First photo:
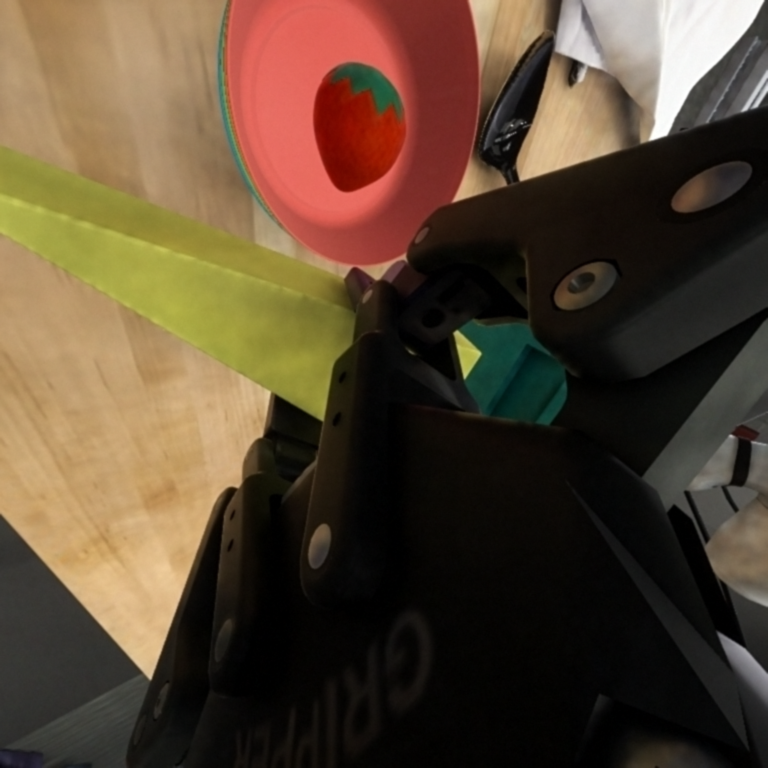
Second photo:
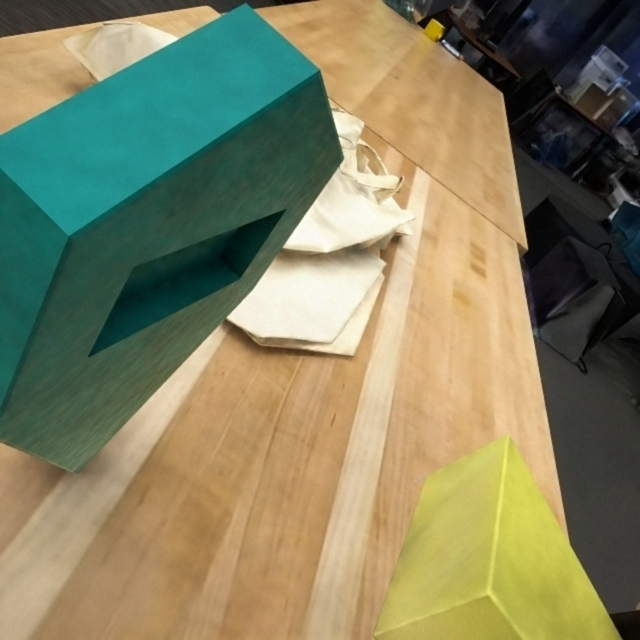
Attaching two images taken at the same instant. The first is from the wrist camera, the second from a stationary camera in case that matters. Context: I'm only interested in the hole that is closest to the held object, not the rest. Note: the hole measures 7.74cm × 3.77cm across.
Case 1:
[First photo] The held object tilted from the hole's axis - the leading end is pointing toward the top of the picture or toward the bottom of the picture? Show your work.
Leading end at [423, 394]
50 mm back along its center line: [334, 381]
If it were straight, that would be at [343, 390]
The difference has a component of 8.8 px toward the top of the picture
At about 2.32 px/mm, that's 8.8 / 2.32 = 3.8 mm
Its rear end leans asin(3.8 / 50) = 4° that way, so its leading end points toward the bottom of the picture
Answer: down
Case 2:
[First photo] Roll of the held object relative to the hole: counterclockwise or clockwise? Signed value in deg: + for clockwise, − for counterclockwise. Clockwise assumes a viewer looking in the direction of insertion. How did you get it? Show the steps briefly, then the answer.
Across its leading end, its midline runs from [392, 444] to [460, 332]
Matched to the hole, that would run from [395, 450] to [455, 328]
So it's rolled about 7° clockwise
Answer: 7
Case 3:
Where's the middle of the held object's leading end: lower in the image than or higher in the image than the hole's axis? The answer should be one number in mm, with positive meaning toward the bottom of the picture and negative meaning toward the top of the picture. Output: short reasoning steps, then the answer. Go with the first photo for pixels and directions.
Leading end at [423, 394], hole at [519, 400]
Gap along the axis ≈ 109.3 mm
Pushed straight in, it lands at [518, 399]
Its miss has a component of 0.2 px toward the top of the picture
Scale that way ≈ 1.32 px/mm
Offset = 0.2 / 1.32 = 0.2 mm
Answer: -0.2
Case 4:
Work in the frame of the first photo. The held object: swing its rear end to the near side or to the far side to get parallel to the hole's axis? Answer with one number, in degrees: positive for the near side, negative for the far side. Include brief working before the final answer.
If it were straight, the held object would be seen about 41° from end-on
It's seen about 52° from end-on
Its rear end leans 52 - 41 = 11° to the far side, so its leading end points to the near side
Answer: 11
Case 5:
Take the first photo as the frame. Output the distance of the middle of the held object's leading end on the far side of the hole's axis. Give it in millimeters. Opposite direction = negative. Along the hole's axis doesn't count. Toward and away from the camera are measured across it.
0.3
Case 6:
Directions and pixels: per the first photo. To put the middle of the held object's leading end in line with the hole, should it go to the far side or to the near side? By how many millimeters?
near side, 0.3 mm
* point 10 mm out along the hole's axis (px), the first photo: [513, 399]
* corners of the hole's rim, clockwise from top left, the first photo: [526, 343], [573, 368], [511, 455], [475, 425]
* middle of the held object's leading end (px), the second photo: [449, 519]
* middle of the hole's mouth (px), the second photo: [198, 274]
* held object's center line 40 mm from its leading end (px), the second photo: [529, 621]
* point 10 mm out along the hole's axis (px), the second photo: [220, 295]
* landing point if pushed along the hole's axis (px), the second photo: [198, 275]
